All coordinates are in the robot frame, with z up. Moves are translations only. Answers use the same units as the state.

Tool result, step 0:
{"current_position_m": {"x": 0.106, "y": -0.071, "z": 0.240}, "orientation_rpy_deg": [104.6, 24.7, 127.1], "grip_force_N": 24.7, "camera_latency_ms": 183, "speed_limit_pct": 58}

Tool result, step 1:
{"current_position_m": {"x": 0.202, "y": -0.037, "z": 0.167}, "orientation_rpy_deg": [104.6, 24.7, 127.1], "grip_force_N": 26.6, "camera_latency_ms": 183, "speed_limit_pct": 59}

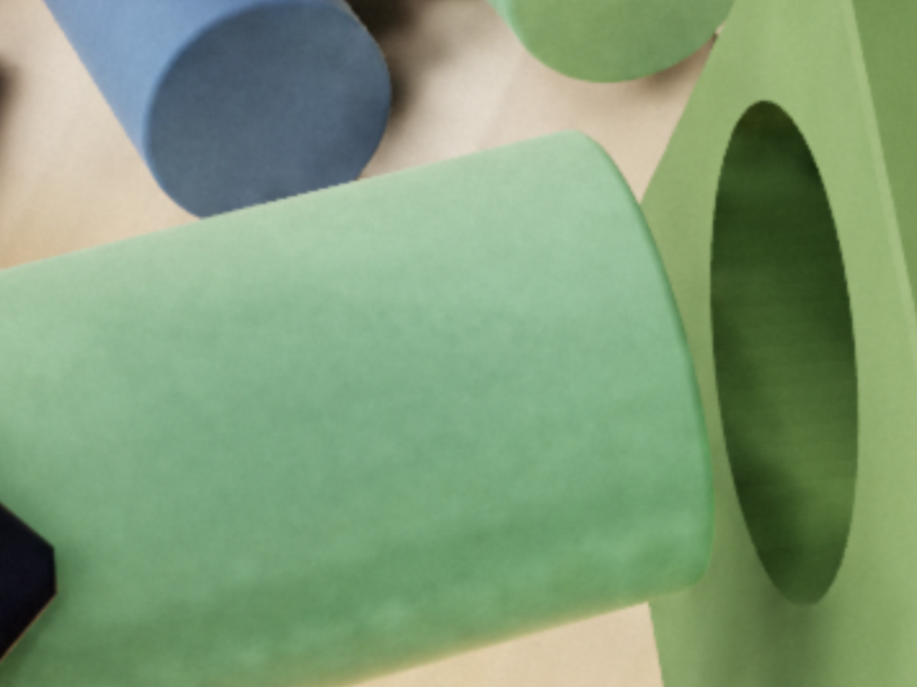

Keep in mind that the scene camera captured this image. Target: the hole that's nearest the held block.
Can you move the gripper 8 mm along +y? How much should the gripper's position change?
{"x": 0.000, "y": 0.008, "z": 0.000}
